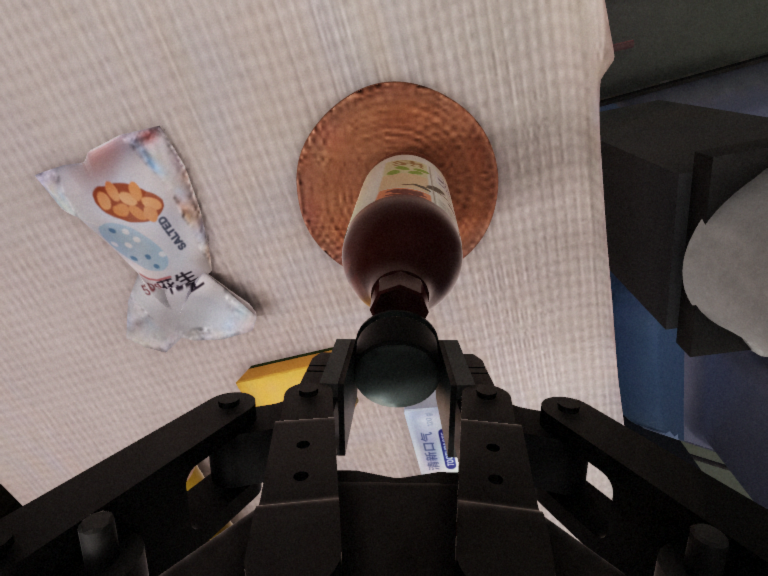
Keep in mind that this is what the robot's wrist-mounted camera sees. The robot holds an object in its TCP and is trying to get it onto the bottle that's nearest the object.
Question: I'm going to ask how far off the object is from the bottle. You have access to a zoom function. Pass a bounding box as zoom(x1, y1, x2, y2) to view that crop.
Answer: zoom(300, 270, 450, 420)
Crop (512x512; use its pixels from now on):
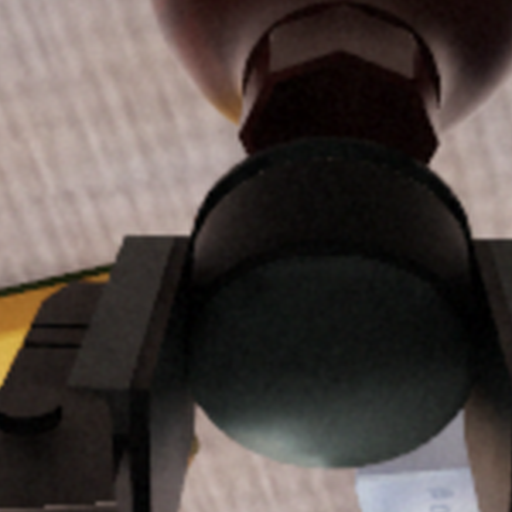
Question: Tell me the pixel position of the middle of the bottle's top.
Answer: [338, 139]
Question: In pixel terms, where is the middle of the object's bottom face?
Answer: [331, 252]
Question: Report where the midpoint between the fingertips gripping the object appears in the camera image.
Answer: [329, 353]
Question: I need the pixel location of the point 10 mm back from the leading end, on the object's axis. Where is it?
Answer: [330, 315]
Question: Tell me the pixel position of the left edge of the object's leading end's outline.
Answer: [190, 246]
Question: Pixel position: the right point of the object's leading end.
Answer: [472, 258]
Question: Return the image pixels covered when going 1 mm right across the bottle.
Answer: 8.4
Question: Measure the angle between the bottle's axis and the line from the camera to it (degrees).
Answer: 30
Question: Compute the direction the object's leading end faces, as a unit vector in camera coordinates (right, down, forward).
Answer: [0.03, -0.53, 0.85]
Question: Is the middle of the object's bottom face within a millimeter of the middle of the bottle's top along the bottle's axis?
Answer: No
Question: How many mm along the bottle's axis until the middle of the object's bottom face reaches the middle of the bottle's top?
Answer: 23.5 mm
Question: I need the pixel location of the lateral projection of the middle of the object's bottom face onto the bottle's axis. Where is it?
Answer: [332, 250]
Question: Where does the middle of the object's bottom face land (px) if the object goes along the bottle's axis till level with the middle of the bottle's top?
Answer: [337, 141]
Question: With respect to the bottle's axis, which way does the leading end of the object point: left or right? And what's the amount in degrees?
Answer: 1 deg left
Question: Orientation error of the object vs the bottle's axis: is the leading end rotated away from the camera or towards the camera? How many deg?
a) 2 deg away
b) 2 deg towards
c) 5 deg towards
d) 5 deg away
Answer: c
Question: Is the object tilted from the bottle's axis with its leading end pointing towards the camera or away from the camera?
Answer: Towards
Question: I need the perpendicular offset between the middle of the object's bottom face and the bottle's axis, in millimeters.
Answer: 0.3
